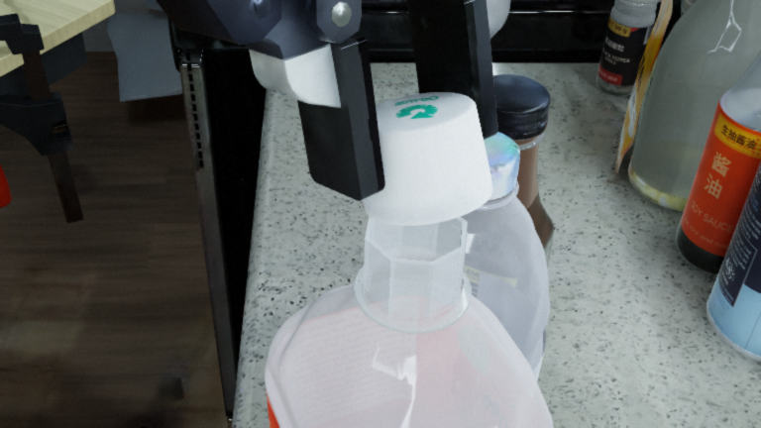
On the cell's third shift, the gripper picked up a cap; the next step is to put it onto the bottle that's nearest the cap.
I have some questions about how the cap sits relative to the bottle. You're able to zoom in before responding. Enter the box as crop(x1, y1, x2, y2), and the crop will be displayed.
crop(280, 100, 560, 380)
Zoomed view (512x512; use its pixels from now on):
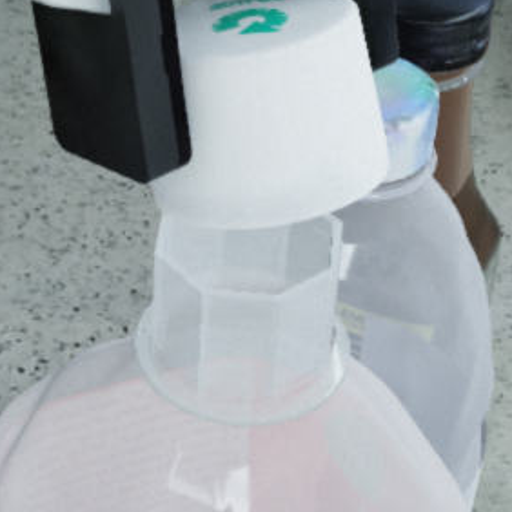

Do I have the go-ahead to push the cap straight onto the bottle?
Not yet. Swing the cap's top 13 deg right and 14 deg to the near side, pivoting on its leading end. Shift the cap 2.3 mm left. Then slide it straight on.

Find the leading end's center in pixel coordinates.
x=270, y=179

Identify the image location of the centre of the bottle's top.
x=250, y=237

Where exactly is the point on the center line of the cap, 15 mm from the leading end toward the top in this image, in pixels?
x=253, y=78

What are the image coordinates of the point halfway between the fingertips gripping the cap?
x=229, y=109

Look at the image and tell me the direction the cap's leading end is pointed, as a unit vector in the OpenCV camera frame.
[0.18, 0.90, 0.40]

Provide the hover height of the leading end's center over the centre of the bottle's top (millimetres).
10.4

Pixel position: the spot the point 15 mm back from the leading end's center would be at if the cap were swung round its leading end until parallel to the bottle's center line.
x=278, y=90

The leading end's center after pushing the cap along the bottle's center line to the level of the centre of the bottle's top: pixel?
x=266, y=236

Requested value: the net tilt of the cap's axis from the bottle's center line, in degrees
20
